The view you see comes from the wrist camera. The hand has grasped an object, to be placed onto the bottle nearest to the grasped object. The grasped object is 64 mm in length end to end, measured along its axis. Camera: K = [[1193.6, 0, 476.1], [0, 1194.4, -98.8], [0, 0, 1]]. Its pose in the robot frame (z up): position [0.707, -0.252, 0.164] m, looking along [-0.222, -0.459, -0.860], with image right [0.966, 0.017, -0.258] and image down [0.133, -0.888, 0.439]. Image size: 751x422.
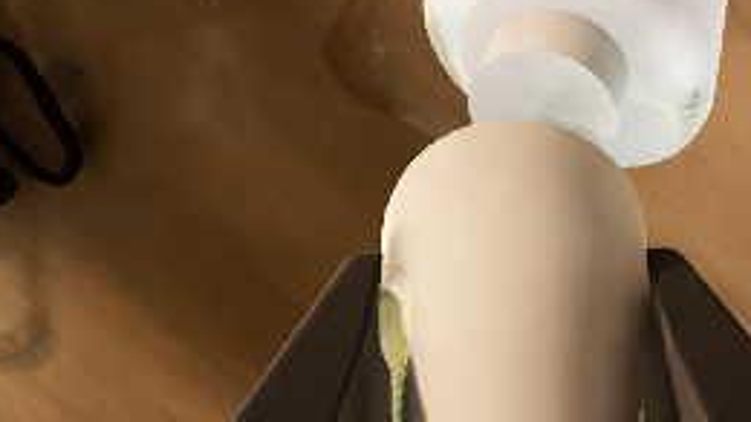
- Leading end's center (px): (514, 227)
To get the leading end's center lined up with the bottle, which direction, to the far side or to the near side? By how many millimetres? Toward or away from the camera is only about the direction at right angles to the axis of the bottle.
2.4 mm to the near side
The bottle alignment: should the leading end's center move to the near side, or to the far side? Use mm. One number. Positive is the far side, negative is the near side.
-2.4
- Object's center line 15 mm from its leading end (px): (513, 336)
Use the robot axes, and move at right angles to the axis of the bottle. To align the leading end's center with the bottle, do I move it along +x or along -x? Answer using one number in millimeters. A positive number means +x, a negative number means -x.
-0.6
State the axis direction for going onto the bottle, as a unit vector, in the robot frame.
[0.00, 0.00, -1.00]
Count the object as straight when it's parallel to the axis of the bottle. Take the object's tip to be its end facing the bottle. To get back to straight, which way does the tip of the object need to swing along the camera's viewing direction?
Toward the camera
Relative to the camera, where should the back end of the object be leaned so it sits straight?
Away from the camera
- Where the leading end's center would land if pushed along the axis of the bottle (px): (546, 134)
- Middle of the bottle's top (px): (541, 113)
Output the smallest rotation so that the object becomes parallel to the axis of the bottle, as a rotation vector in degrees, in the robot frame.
[8, -13, 0]
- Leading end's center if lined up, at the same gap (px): (509, 205)
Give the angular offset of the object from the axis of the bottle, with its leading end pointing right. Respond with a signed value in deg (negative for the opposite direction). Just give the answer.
-11
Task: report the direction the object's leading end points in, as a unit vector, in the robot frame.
[-0.22, -0.13, -0.97]
